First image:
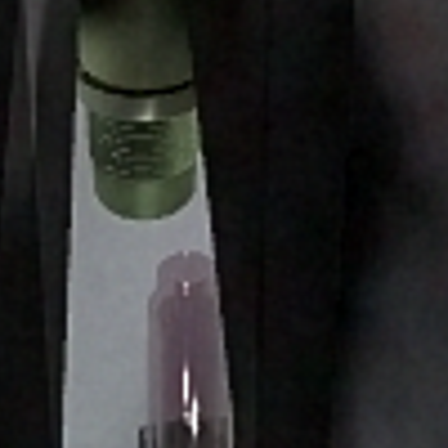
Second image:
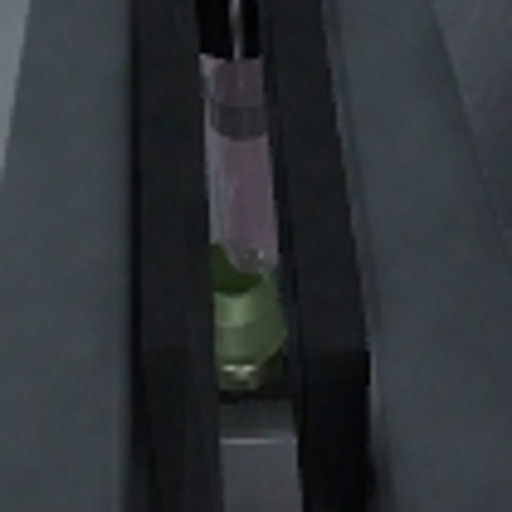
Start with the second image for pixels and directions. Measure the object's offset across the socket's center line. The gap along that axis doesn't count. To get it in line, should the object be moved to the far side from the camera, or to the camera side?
To the far side from the camera, 3 mm.
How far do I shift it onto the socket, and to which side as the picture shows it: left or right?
2 mm to the left
